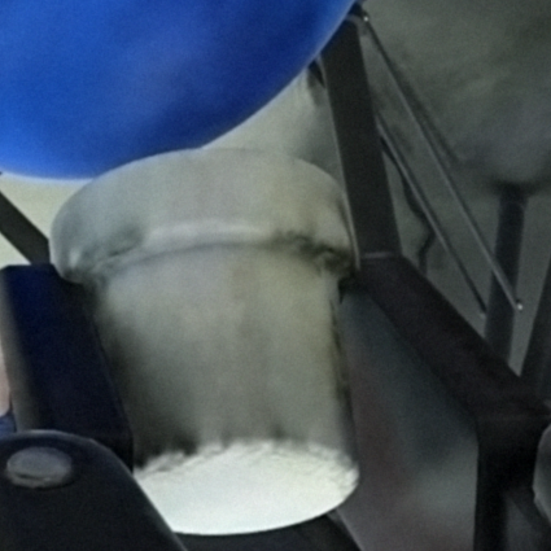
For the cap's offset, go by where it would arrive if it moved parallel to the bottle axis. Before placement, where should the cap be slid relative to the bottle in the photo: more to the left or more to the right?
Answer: It should be slid more to the left.
